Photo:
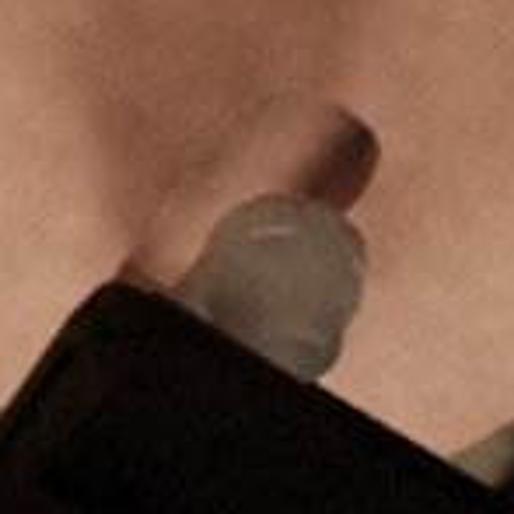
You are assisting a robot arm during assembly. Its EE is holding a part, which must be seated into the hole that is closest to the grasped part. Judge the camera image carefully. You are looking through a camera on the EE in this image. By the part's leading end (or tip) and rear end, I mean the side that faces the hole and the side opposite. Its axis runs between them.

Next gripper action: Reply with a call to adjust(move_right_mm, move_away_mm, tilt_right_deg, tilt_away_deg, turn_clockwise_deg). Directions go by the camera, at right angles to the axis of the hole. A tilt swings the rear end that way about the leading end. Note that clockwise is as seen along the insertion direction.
adjust(0.2, -0.1, -7, -6, 0)
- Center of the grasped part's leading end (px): [222, 311]
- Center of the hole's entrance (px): [238, 224]
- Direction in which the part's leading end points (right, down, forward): [-0.03, -0.72, 0.69]
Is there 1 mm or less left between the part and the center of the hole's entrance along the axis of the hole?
No
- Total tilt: 9°
